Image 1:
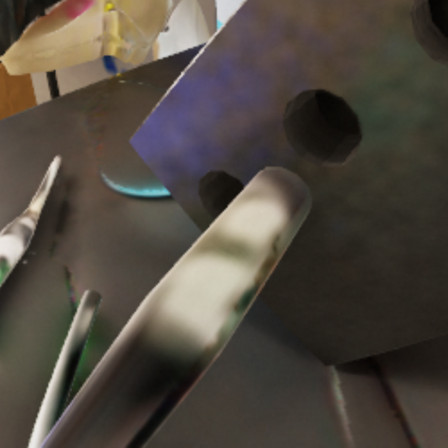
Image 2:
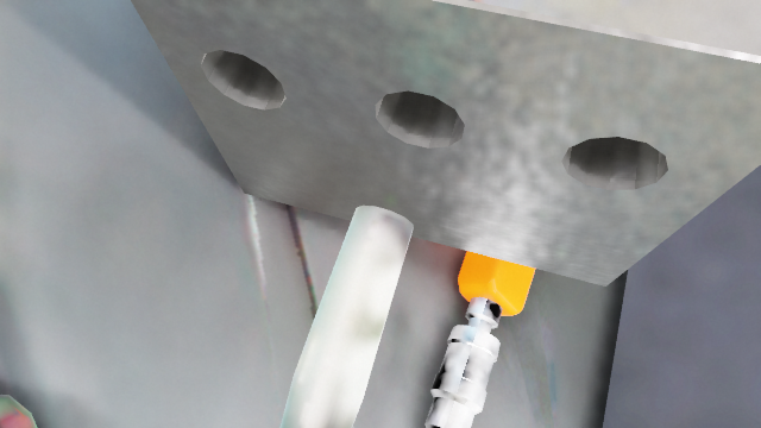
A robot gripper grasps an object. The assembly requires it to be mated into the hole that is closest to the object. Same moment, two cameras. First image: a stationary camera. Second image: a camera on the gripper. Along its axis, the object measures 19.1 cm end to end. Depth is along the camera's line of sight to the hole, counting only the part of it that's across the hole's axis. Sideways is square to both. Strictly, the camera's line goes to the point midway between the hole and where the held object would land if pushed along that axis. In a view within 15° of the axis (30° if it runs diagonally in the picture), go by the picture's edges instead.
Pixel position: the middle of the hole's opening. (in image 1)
[320, 129]

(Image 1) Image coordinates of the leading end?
[283, 193]

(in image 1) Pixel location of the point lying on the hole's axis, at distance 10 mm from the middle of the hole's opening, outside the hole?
[299, 151]

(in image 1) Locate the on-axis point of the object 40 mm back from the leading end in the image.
[134, 378]

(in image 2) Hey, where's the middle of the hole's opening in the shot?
[419, 121]

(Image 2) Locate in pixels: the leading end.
[385, 218]

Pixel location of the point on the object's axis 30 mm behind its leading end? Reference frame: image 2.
[327, 384]

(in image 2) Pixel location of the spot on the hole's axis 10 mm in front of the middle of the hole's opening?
[405, 166]

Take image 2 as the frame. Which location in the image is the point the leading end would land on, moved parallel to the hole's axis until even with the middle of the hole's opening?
[412, 130]

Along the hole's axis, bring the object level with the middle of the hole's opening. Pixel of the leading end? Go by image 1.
[327, 144]

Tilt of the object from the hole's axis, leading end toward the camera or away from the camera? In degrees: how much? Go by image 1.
Toward, 3°

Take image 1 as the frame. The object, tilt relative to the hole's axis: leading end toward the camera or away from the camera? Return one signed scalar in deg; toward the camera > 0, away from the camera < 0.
3

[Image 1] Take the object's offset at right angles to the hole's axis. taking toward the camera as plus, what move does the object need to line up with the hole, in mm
+2 mm

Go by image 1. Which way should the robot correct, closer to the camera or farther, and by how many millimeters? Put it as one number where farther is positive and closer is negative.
-2 mm

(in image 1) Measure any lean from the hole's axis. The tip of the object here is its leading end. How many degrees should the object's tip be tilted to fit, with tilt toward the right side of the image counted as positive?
4°

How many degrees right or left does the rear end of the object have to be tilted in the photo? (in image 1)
4° left.

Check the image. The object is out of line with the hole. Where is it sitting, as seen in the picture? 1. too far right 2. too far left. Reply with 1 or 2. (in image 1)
1

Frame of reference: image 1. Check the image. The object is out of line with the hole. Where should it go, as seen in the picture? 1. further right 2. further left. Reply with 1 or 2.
2

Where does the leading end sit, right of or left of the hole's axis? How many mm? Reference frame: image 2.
Left, 1 mm

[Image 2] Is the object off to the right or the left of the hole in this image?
The left
